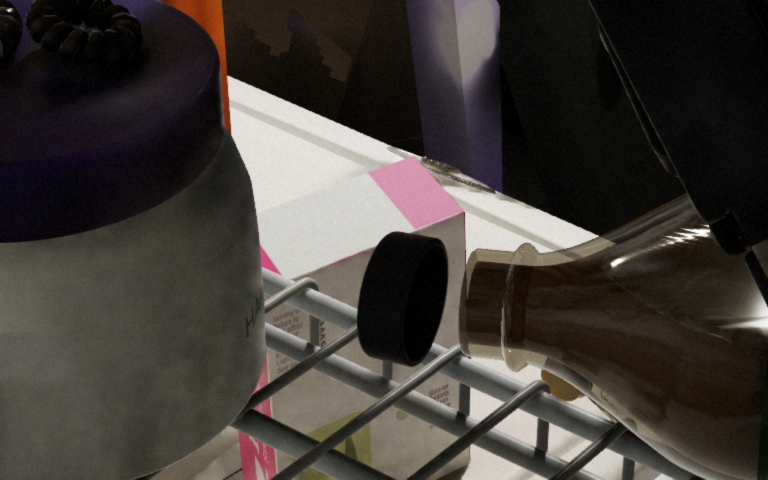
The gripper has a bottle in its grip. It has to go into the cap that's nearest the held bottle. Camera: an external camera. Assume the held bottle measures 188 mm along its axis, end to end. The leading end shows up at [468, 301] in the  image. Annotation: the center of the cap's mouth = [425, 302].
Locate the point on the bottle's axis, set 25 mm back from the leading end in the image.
[577, 312]

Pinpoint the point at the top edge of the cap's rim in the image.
[437, 243]

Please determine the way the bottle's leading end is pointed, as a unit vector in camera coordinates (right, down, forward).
[-0.97, -0.09, 0.22]

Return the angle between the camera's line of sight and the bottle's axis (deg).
80

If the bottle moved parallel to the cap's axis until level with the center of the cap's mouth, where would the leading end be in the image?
[428, 293]

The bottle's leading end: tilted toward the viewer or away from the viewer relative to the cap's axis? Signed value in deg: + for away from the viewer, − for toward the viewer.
-7

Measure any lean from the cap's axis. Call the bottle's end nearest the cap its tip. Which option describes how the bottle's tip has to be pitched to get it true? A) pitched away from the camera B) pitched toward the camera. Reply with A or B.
A

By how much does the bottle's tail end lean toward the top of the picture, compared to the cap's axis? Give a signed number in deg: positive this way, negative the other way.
+6

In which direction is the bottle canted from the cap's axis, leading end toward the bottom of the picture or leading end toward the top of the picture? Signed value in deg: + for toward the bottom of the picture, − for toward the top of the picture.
+6

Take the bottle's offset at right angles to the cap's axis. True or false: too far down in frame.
False

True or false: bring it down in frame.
True

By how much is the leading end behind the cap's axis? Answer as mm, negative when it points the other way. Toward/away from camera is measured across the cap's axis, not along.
+0.7
